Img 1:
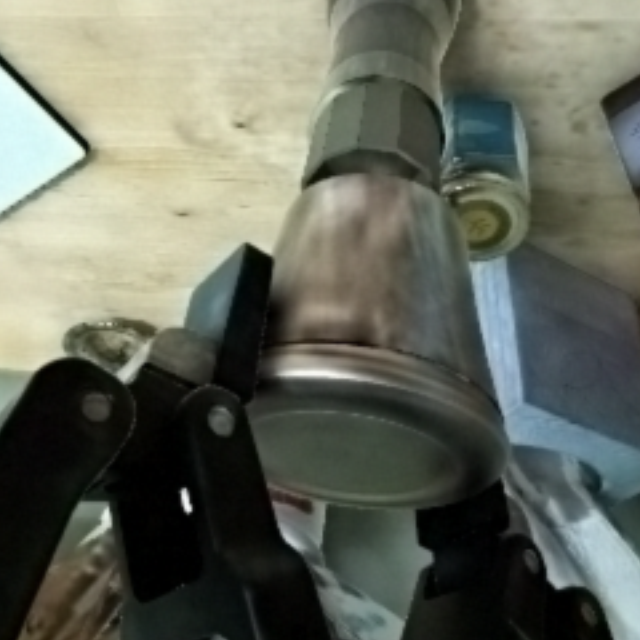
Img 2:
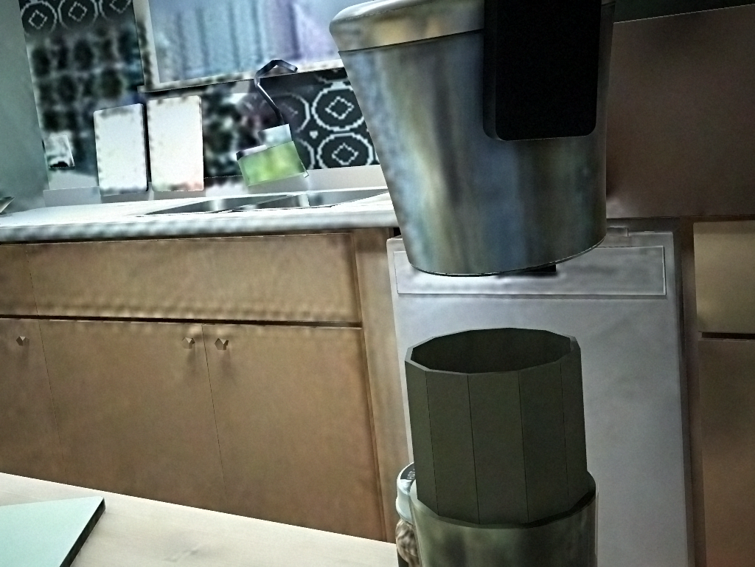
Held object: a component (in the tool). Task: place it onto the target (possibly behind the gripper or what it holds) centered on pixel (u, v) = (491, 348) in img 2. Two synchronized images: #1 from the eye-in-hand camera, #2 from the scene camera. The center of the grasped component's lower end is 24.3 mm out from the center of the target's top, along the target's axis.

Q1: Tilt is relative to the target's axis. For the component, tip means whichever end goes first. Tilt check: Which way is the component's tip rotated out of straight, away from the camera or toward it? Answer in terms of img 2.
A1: The tip is rotated 6° away from the camera.
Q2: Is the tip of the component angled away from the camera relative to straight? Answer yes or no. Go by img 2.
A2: yes
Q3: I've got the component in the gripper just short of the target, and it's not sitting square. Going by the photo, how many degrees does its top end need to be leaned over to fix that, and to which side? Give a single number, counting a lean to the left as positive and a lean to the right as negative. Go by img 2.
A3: -4°
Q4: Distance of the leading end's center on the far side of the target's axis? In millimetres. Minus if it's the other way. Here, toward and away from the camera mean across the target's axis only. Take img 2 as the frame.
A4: 6
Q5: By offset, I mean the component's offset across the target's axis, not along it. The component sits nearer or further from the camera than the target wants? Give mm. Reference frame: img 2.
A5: Further, 6 mm.
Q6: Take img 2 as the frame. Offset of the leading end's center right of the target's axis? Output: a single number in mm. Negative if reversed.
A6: 5
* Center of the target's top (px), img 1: (368, 205)
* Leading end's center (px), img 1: (373, 240)
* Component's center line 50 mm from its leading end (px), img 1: (352, 412)
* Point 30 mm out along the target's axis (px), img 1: (361, 274)
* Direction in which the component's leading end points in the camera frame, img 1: [0.14, -0.79, 0.59]
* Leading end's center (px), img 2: (505, 245)
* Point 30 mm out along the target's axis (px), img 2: (482, 226)
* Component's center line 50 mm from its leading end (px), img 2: (475, 36)
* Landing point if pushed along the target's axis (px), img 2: (512, 341)
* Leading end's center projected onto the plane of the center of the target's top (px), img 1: (378, 186)
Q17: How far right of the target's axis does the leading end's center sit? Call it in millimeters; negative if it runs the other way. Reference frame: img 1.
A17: 2
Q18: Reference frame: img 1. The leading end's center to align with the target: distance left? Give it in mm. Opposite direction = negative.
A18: 2
